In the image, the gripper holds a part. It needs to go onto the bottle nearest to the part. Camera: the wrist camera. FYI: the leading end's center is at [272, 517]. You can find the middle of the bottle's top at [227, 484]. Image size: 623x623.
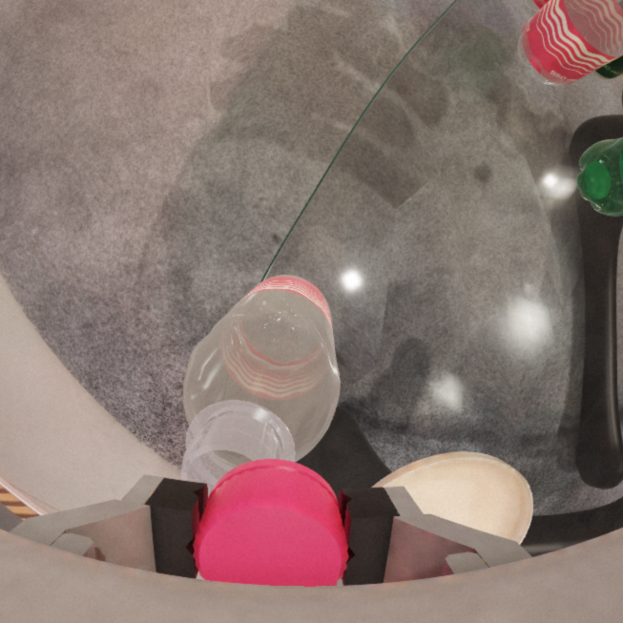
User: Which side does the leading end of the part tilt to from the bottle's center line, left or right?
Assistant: left
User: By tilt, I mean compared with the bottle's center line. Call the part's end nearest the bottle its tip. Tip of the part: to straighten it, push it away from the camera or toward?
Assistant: Toward
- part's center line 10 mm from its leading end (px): [271, 540]
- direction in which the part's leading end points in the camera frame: [-0.02, 0.07, 1.00]
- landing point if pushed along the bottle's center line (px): [277, 490]
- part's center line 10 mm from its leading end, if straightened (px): [268, 546]
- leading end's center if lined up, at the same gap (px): [218, 510]
